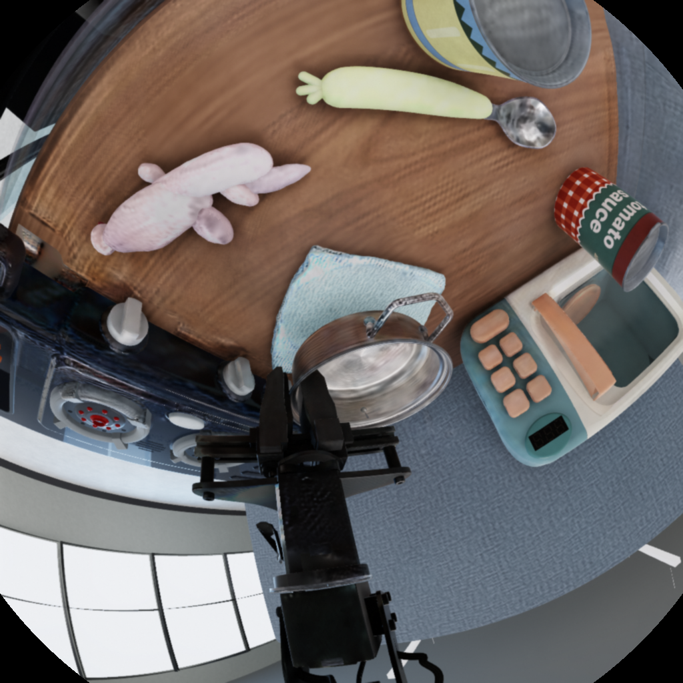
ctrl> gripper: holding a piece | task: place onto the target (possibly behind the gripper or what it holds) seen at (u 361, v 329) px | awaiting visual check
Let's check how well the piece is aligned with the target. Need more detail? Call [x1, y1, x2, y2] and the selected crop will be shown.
[200, 100, 530, 430]
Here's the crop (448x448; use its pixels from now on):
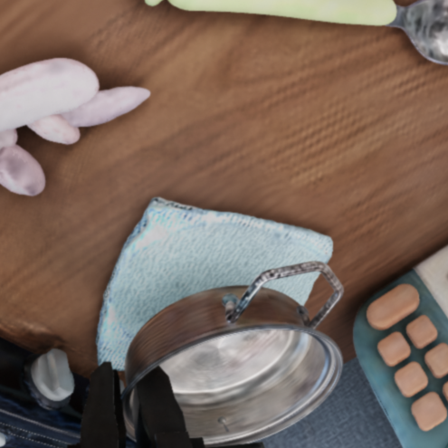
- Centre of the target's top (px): [219, 311]
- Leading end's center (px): [217, 347]
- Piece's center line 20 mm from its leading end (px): [228, 381]
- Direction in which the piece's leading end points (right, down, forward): [-0.19, -0.75, 0.63]
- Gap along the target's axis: 33.1 mm
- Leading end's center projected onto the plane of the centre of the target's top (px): [199, 298]
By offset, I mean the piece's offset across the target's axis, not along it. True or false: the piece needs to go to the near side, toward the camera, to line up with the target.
False
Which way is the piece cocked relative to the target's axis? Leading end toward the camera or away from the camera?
Away
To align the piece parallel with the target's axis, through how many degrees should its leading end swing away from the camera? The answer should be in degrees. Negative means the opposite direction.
-2
